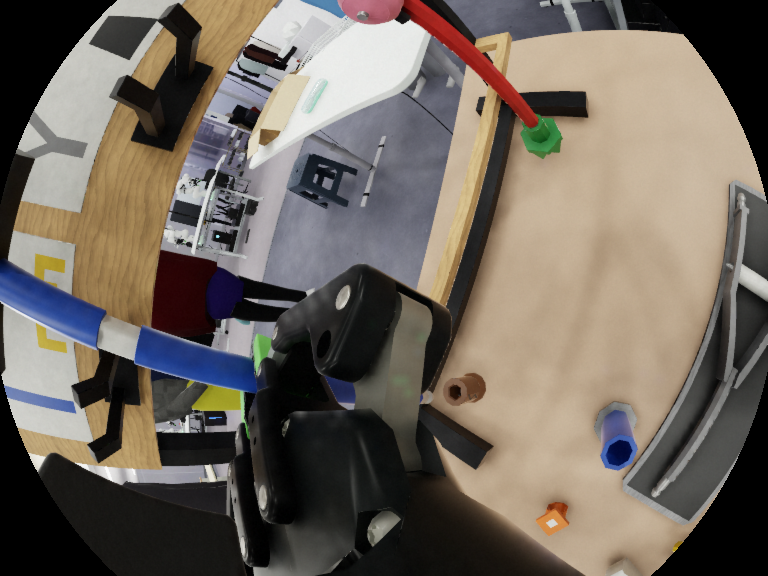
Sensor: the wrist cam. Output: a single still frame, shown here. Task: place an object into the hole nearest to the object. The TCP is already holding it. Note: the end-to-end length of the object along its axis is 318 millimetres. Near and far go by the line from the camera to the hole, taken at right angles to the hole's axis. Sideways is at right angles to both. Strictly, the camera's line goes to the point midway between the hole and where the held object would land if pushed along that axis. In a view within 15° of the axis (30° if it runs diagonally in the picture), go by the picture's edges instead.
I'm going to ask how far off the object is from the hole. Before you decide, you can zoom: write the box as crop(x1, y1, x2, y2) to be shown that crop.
crop(380, 340, 480, 440)
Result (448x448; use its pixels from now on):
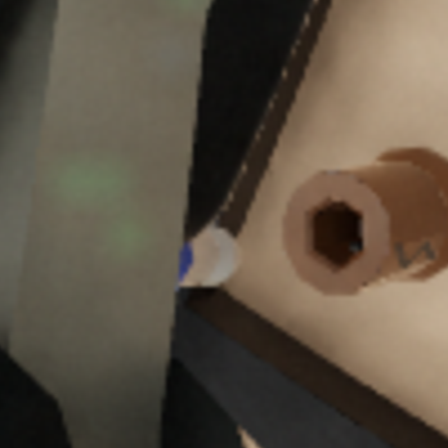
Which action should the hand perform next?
Swing the object's tail end 9° down in the image and 6° farther from the camera, pivoting on its leading end. Shift the object 1.7 mm down in the image and 3.8 mm closer to the camera. Then slide it straight in.
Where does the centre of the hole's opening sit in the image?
(331, 232)
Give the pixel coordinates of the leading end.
(224, 256)
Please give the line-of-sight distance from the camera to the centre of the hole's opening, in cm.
27.7 cm
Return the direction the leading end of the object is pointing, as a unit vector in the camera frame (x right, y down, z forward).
[0.65, 0.34, 0.68]
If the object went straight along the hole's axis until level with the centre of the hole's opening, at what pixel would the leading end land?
(315, 229)
